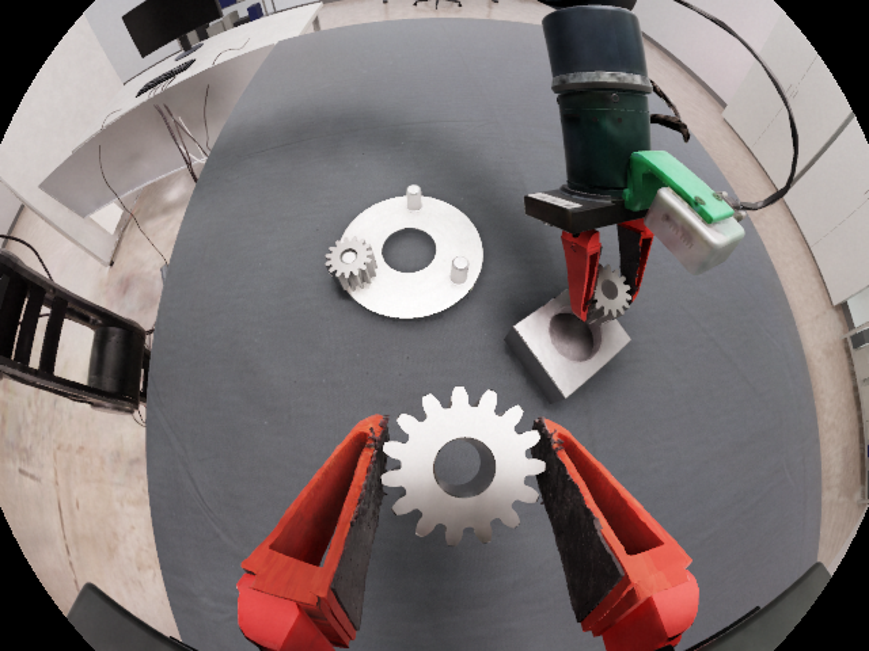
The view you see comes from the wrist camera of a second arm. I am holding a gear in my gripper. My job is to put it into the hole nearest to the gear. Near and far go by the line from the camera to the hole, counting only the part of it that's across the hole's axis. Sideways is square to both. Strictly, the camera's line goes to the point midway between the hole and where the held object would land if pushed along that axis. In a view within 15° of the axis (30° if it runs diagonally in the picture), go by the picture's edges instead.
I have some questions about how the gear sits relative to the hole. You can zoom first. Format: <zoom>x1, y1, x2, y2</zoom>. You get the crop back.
<zoom>520, 200, 710, 390</zoom>
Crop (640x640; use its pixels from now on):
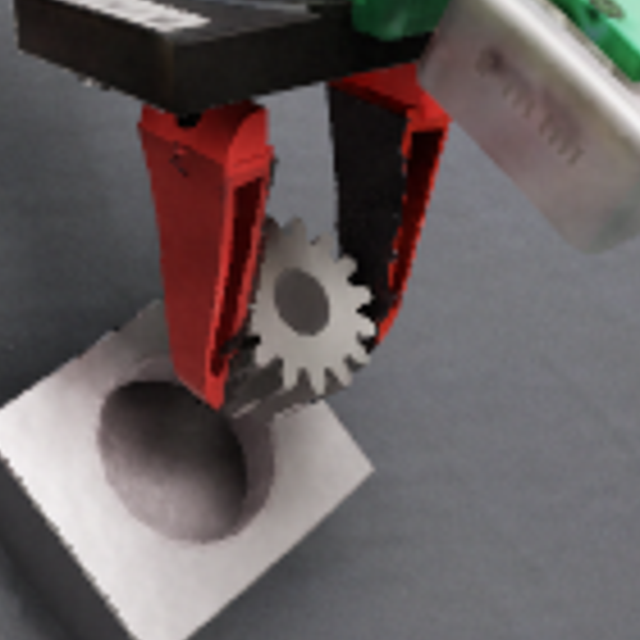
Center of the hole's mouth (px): [189, 447]
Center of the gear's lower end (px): [246, 337]
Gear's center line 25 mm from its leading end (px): [301, 302]
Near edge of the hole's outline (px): [122, 506]
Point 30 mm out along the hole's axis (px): [244, 400]
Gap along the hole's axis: 10.2 mm
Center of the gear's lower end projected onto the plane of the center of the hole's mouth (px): [228, 354]
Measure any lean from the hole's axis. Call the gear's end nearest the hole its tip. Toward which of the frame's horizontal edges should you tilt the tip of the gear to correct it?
Toward the bottom edge
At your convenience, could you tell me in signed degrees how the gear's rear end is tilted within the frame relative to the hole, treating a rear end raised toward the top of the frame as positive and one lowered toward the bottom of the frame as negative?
-7°
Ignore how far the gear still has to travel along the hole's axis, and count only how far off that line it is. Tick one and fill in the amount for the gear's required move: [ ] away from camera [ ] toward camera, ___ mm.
Toward camera, 26.6 mm
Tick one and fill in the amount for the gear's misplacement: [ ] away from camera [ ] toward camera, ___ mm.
Away from camera, 26.6 mm
